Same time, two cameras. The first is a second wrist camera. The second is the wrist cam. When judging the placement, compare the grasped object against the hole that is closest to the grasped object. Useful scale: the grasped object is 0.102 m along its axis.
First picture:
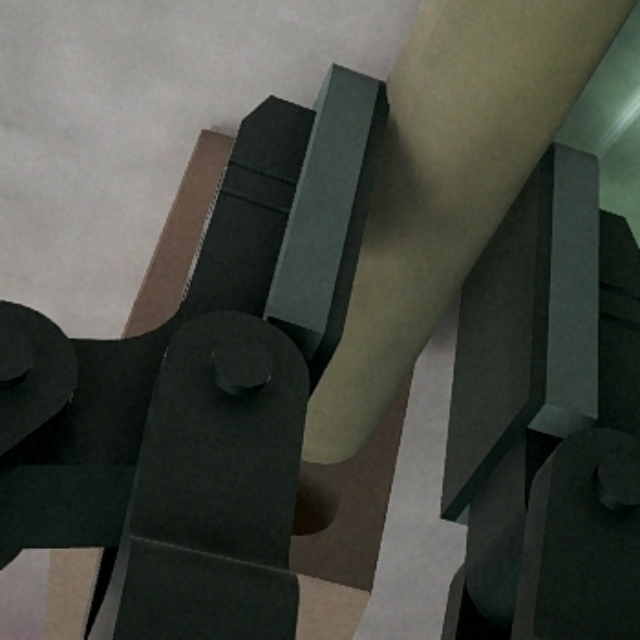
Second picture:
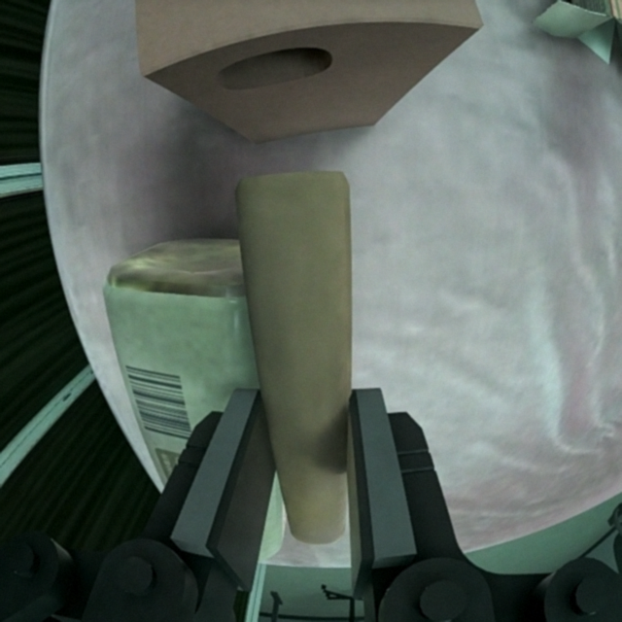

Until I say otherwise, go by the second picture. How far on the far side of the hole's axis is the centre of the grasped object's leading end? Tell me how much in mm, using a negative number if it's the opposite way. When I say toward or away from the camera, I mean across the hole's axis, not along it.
-0.2

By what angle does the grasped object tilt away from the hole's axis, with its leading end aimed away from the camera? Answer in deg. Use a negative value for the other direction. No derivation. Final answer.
0.3

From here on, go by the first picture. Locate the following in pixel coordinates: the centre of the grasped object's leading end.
(301, 420)

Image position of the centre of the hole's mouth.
(277, 489)

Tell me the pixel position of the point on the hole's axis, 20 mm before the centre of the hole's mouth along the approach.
(300, 411)

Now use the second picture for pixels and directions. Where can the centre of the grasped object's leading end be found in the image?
(291, 175)

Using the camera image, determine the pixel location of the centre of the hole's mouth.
(274, 69)

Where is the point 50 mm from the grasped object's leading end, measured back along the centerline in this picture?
(309, 425)

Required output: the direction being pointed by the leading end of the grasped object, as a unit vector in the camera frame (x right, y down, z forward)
[-0.05, -0.92, -0.38]

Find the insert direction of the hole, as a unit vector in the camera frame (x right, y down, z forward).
[-0.17, -0.91, -0.39]

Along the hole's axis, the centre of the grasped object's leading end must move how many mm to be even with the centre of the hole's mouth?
18.4 mm

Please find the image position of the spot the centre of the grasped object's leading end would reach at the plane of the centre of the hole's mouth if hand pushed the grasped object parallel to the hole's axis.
(271, 70)

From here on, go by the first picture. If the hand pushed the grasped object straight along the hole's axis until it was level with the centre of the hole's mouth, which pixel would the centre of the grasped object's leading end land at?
(280, 491)
